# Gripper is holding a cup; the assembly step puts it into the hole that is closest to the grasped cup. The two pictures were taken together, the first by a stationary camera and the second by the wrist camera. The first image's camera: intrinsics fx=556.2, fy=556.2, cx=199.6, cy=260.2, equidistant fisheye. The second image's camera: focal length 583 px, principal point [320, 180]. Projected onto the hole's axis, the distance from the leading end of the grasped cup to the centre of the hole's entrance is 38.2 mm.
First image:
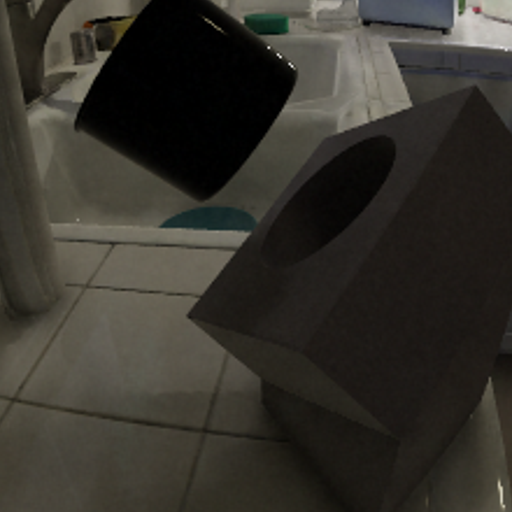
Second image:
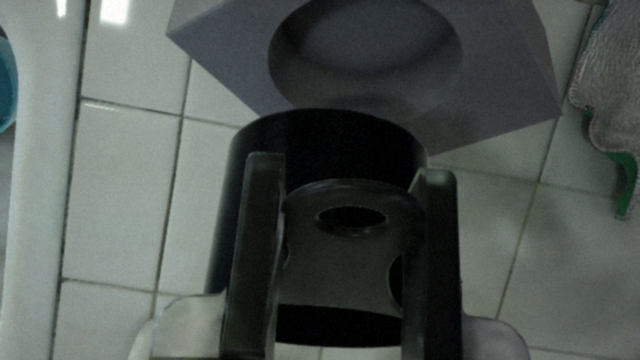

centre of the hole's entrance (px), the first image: [325, 199]
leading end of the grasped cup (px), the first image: [250, 136]
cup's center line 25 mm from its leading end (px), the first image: [200, 101]
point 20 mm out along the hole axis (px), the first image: [291, 165]
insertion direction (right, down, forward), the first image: [0.72, 0.64, 0.25]
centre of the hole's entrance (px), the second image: [364, 68]
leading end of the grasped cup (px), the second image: [328, 155]
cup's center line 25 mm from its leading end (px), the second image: [324, 221]
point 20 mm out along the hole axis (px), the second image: [362, 108]
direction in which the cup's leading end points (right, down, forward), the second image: [0.07, -0.91, 0.41]
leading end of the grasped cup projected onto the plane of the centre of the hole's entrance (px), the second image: [333, 76]
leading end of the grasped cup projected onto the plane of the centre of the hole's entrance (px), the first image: [312, 198]
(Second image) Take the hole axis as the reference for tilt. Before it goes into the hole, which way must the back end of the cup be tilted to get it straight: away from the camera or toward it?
The back end must be tilted 9° toward the camera.
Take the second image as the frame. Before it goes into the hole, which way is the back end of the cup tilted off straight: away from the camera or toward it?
The back end is tilted 9° away from the camera.
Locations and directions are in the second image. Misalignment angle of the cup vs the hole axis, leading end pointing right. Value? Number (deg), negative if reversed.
0
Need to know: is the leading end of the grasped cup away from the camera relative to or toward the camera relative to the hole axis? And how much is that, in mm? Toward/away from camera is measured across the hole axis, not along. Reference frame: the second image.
5 mm away
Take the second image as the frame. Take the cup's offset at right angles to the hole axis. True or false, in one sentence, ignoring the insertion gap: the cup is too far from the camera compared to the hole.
True, it is too far from the camera.
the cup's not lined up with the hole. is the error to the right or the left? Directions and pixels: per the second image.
to the left
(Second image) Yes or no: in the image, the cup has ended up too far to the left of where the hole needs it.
Yes
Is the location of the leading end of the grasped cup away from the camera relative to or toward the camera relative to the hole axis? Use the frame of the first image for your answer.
away
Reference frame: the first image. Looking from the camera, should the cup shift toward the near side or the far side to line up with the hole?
Near side
